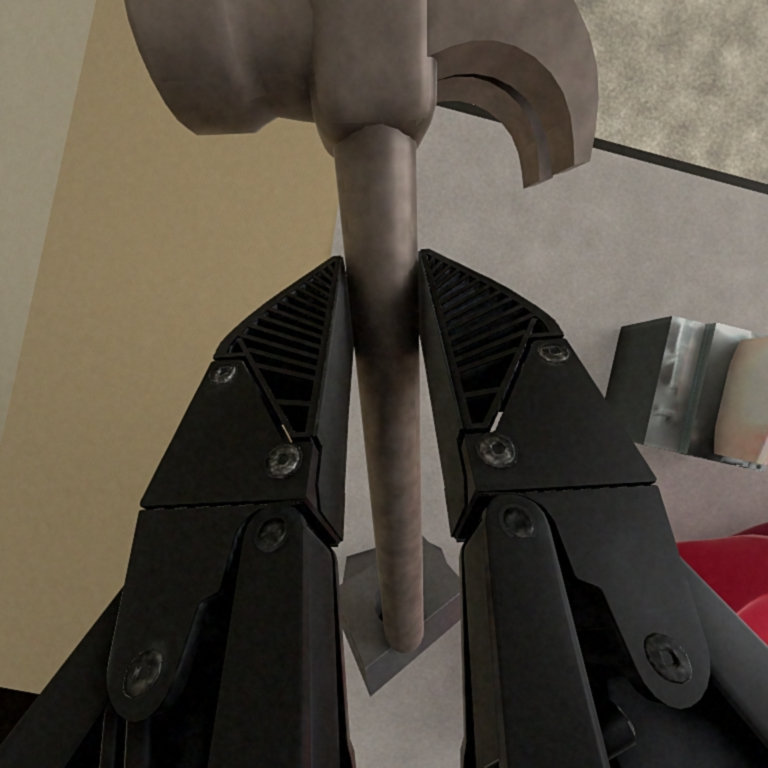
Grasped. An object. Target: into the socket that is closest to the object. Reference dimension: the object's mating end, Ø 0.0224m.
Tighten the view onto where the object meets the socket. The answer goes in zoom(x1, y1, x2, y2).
zoom(300, 500, 520, 720)
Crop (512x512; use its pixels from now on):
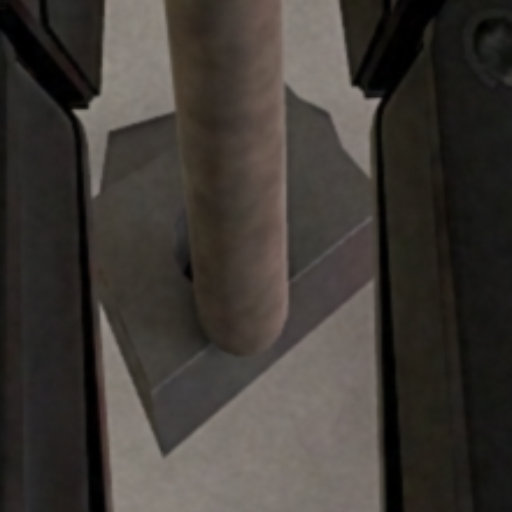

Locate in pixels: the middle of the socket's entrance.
(218, 237)

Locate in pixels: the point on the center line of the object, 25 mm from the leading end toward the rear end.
(237, 235)

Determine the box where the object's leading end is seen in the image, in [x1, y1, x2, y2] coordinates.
[196, 249, 287, 356]

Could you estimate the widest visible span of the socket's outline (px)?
100

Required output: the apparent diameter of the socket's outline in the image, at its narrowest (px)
92

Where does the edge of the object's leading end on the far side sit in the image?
(235, 248)

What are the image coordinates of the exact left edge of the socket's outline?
(171, 243)

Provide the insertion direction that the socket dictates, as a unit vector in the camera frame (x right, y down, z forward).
[0.08, 0.93, 0.37]

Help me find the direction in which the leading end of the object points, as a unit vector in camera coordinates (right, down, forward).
[0.06, 0.92, 0.39]

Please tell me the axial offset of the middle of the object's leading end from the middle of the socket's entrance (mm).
0.7

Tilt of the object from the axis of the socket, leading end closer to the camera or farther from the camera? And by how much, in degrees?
1° farther

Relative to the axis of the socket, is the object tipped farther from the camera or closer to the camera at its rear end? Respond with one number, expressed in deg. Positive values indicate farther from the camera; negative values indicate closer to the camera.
-1

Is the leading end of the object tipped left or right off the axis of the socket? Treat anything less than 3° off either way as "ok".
ok

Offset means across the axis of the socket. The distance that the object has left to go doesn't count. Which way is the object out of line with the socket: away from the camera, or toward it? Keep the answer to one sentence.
It is out of line toward the camera.

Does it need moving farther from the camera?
Yes.
